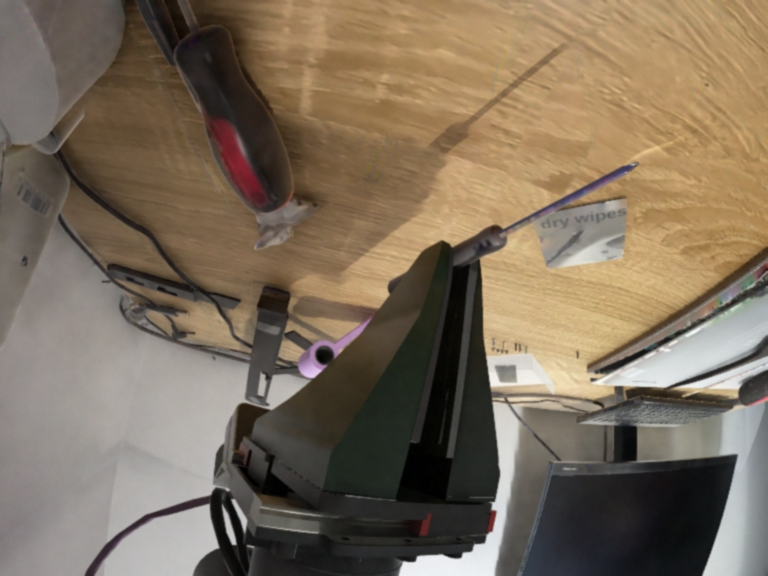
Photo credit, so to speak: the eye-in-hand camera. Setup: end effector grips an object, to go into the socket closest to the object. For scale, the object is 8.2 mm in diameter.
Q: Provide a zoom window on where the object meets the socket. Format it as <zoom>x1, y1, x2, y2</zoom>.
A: <zoom>270, 240, 450, 420</zoom>
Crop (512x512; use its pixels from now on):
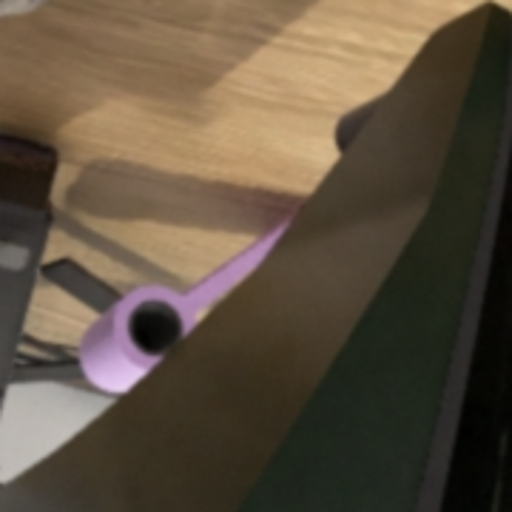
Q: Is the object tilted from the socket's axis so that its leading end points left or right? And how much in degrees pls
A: Can't tell exactly from this view: somewhere between 32° left and 29° right. A closer look or another angle would help.
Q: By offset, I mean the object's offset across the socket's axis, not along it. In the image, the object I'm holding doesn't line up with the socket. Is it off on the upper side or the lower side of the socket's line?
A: upper
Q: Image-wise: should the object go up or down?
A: Down
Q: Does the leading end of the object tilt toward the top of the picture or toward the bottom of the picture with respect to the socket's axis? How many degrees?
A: Can't tell exactly from this view: somewhere between 48° up and 13° down. I'd look again from closer, or from another side.
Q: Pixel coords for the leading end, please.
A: (355, 140)
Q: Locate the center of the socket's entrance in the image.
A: (155, 328)
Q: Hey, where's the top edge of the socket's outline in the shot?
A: (156, 304)
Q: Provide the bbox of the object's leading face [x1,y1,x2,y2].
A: [331, 113, 378, 167]
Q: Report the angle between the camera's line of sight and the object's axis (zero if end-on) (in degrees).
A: 38°
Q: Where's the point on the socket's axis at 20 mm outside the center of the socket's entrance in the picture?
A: (179, 312)
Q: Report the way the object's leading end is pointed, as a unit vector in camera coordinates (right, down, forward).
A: [-0.53, 0.28, 0.80]
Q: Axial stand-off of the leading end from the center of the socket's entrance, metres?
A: 0.127 m
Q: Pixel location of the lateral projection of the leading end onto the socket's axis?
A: (400, 163)
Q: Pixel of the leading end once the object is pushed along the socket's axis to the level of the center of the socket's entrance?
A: (128, 315)
